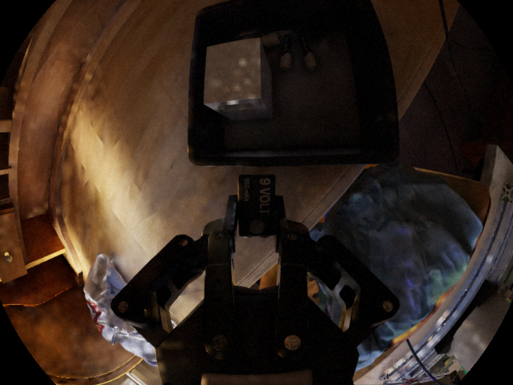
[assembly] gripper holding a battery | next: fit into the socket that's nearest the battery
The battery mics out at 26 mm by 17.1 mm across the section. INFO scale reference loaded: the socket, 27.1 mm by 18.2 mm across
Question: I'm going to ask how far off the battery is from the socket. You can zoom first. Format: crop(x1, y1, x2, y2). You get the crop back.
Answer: crop(130, 70, 330, 270)
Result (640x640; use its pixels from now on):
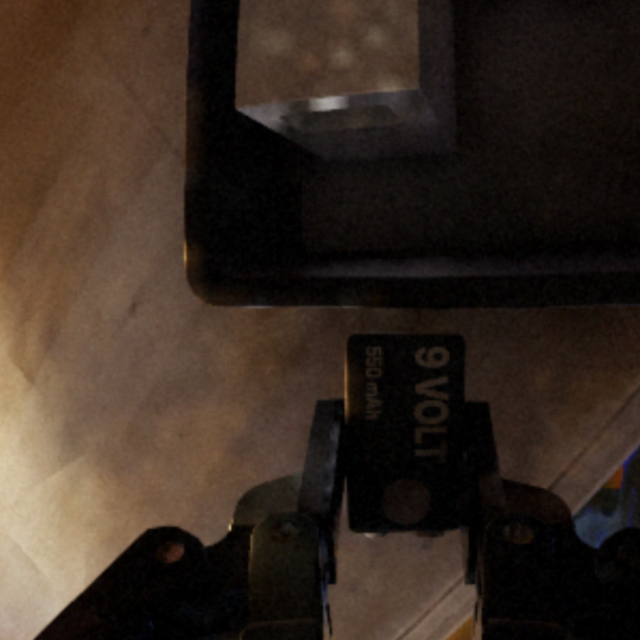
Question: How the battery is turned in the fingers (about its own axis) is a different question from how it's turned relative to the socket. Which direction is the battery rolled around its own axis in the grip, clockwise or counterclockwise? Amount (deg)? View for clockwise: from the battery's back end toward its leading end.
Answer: Clockwise, 6°
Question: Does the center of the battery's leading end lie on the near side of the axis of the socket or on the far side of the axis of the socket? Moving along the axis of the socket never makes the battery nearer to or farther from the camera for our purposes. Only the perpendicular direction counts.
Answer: Near side
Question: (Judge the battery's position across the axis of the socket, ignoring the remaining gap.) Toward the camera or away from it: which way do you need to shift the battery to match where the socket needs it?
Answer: Away
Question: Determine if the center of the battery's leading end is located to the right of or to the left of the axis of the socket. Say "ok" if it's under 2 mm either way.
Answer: Right
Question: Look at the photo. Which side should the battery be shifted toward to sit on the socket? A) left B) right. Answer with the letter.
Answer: A
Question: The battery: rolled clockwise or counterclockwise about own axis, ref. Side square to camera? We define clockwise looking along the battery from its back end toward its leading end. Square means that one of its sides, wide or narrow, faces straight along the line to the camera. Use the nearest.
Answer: Clockwise
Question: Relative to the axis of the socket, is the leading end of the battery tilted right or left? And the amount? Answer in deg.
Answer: Right, 1°
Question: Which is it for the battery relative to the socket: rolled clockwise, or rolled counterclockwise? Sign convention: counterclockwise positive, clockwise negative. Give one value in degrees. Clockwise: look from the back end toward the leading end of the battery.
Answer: -18
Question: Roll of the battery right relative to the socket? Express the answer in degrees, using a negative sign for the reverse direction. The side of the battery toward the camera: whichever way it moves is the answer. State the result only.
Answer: +18
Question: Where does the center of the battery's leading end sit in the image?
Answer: (403, 332)
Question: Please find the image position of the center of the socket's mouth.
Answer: (341, 119)
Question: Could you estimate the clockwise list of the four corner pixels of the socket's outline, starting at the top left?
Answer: (276, 116), (386, 104), (403, 124), (303, 133)
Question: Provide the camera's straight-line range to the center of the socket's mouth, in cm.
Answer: 15.6 cm
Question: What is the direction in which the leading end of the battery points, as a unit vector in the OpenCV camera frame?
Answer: [0.01, -0.99, -0.15]
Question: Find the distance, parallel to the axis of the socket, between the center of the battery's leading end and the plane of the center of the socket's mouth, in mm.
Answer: 52.5 mm
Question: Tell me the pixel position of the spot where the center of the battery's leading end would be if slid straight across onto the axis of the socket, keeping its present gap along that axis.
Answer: (343, 330)
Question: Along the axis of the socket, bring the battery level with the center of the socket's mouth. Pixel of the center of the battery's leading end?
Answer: (400, 105)
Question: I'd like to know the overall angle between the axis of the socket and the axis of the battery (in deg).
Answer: 1°
